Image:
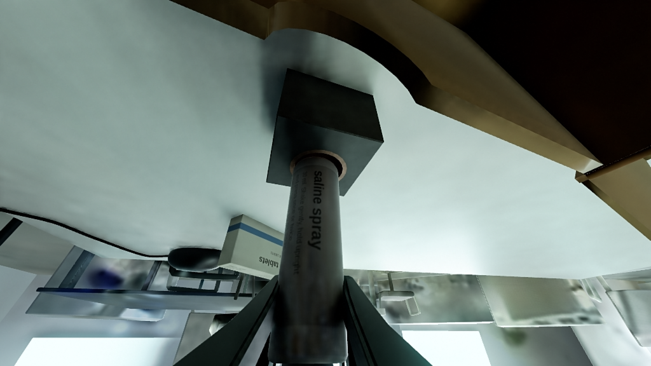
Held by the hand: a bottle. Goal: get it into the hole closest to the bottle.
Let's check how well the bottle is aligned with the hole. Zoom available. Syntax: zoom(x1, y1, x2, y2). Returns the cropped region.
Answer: zoom(190, 96, 460, 366)
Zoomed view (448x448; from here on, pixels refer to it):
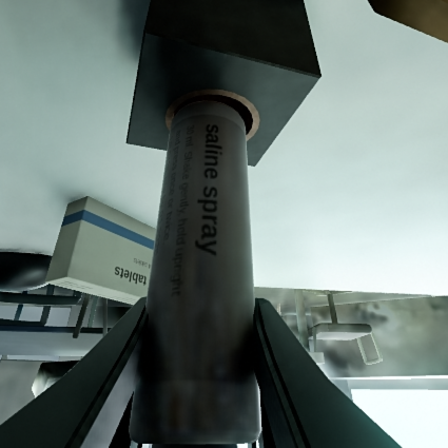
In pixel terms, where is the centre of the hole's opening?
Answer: [212, 122]
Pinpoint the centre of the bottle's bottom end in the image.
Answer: [208, 125]
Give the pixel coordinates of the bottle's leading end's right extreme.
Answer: [244, 126]
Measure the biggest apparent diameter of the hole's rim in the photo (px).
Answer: 81 px
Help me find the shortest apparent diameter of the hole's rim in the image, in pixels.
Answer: 52 px
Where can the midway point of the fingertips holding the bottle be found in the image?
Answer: [200, 320]
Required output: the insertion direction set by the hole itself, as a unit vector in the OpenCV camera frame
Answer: [0.00, -0.81, 0.59]
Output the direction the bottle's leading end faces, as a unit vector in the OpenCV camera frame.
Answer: [0.00, -0.77, 0.64]
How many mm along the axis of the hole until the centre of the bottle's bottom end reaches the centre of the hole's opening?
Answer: 1.2 mm
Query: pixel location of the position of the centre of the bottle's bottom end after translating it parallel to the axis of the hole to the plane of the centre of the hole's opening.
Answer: [208, 122]
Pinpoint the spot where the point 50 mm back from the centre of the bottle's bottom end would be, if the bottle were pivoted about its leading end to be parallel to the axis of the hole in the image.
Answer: [203, 260]
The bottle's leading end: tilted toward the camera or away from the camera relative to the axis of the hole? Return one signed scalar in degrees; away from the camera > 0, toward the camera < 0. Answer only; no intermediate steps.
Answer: +4
